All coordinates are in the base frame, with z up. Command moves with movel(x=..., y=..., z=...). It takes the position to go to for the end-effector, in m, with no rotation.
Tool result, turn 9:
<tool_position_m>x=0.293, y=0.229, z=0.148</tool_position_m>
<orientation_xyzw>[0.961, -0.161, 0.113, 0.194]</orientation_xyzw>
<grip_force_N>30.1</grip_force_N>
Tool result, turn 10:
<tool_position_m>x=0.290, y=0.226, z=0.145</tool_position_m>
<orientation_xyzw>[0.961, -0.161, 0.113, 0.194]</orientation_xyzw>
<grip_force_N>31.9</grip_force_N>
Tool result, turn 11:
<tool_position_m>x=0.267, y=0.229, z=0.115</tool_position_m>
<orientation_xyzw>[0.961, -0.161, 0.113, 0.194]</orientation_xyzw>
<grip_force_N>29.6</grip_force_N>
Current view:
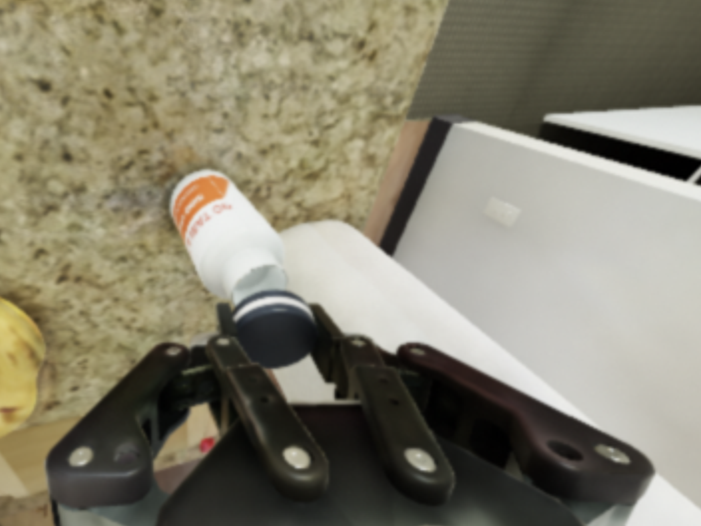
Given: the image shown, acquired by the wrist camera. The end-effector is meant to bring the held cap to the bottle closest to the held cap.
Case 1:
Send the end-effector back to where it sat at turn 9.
movel(x=0.293, y=0.229, z=0.148)
